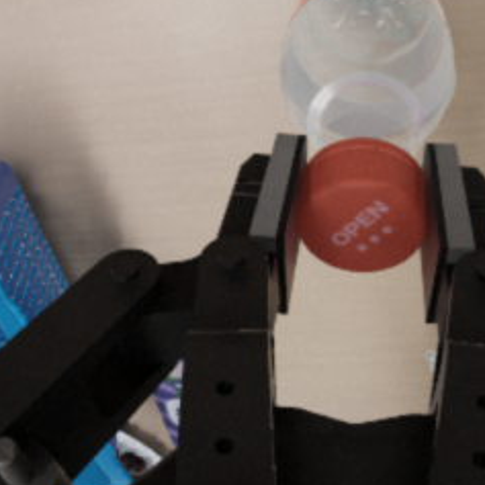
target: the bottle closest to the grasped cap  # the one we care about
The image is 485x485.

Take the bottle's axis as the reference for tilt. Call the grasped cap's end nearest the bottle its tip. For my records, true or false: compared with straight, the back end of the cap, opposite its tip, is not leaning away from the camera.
False

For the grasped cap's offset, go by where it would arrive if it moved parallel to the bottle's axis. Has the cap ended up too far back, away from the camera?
Yes
